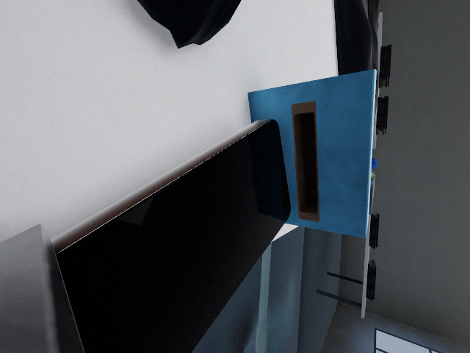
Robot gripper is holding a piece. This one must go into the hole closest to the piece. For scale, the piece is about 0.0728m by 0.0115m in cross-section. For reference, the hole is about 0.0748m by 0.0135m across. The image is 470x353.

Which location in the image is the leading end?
(278, 169)
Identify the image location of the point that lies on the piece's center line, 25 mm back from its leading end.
(259, 187)
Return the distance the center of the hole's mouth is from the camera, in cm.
16.3 cm
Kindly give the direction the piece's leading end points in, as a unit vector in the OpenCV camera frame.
[0.59, -0.47, 0.65]
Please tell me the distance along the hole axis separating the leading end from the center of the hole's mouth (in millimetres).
16.8 mm
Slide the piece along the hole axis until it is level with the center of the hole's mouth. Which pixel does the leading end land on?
(286, 161)
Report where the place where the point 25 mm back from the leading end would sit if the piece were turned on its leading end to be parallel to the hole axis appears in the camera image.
(262, 182)
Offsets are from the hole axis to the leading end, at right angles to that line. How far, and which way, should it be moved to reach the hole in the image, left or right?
14.7 mm right
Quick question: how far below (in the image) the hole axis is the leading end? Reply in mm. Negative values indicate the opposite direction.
-1.0
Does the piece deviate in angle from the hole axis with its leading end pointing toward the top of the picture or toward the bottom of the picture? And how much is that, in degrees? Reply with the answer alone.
Up, 9°
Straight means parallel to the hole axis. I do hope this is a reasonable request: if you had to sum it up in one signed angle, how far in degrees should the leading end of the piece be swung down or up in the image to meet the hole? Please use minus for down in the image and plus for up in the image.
-9°
